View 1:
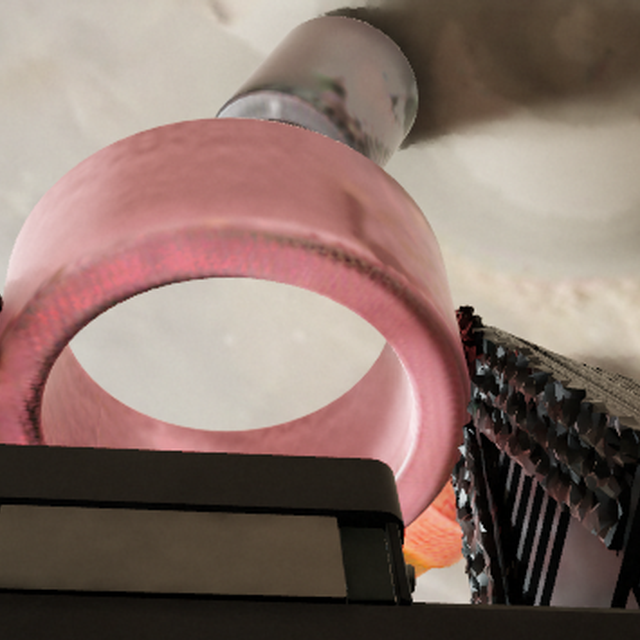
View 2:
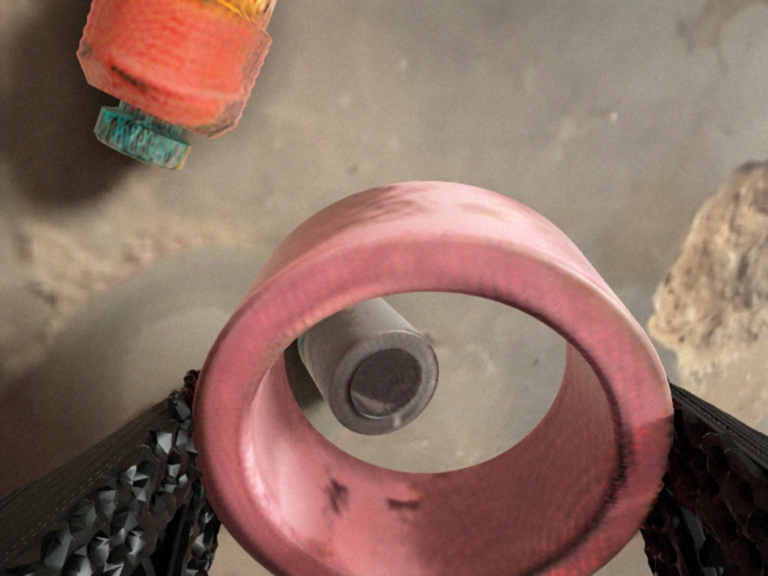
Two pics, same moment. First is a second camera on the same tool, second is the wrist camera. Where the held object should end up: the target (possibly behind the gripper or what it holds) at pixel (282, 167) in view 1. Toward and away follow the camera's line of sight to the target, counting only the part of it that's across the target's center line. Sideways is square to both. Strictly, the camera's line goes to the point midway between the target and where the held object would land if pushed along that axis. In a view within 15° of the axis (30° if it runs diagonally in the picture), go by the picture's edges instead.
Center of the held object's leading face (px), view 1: [227, 305]
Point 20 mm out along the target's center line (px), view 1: [231, 232]
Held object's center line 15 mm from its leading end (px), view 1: [228, 366]
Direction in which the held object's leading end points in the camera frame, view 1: [-0.03, -0.63, 0.78]
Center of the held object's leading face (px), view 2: [423, 360]
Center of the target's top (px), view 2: [386, 384]
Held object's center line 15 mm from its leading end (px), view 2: [425, 406]
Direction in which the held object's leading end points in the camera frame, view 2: [0.04, -0.40, 0.92]
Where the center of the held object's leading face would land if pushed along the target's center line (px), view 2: [386, 323]
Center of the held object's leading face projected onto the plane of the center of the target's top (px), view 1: [273, 243]
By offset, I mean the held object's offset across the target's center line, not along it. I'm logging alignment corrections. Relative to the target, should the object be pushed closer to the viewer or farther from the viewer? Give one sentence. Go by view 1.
It should be pushed closer to the viewer.
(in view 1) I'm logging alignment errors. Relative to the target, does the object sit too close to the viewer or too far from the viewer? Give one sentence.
It sits too far from the viewer.
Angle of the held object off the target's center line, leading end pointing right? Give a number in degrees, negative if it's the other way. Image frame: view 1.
-21.3
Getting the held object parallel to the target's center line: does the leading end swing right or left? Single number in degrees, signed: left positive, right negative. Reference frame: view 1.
-21.3
